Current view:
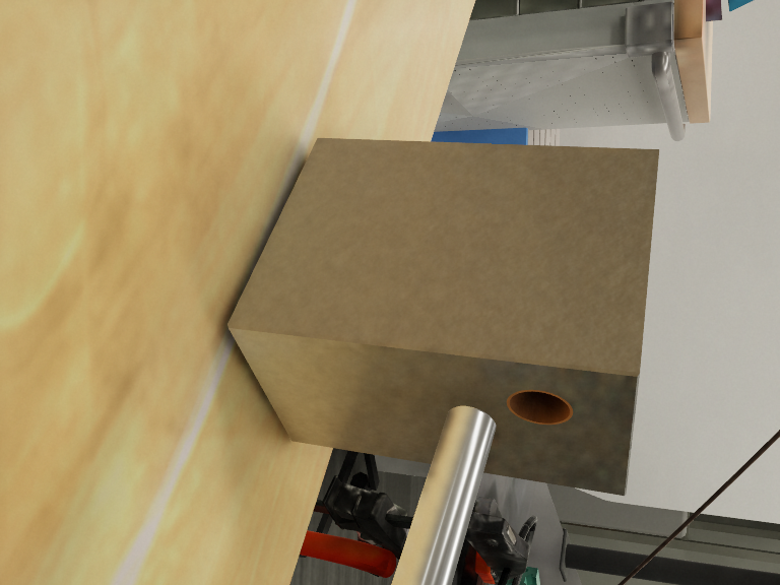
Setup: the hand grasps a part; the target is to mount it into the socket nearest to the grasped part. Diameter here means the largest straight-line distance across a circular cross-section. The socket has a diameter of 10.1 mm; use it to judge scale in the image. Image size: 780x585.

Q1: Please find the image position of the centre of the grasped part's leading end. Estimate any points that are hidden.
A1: (472, 417)
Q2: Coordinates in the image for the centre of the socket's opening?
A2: (539, 407)
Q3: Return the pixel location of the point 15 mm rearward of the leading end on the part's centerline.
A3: (446, 503)
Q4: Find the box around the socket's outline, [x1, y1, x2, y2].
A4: [509, 391, 569, 423]
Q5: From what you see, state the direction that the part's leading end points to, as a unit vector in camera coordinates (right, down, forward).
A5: [0.32, -0.76, 0.56]
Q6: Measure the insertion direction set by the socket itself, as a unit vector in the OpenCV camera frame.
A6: [0.26, -0.77, 0.58]
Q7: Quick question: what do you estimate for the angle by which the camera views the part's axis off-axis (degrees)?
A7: 62
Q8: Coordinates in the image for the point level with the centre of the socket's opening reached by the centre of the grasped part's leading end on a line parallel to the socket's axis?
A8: (482, 377)
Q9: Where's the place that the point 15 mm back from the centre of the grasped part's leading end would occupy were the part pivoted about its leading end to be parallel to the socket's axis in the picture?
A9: (452, 504)
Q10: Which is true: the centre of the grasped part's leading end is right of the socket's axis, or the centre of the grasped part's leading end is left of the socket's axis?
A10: left
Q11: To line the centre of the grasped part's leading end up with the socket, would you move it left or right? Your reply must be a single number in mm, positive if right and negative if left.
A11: 10.3
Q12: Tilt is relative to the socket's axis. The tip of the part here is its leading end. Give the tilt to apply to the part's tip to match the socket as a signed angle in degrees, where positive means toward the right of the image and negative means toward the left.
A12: -4°
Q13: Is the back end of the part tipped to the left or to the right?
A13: left
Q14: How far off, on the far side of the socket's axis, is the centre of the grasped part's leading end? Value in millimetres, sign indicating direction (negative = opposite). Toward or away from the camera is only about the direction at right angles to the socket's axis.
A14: -5.7
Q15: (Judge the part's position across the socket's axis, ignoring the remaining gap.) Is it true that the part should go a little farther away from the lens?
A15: Yes
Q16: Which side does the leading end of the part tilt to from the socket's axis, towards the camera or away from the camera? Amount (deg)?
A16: 1° towards
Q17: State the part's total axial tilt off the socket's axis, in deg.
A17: 4
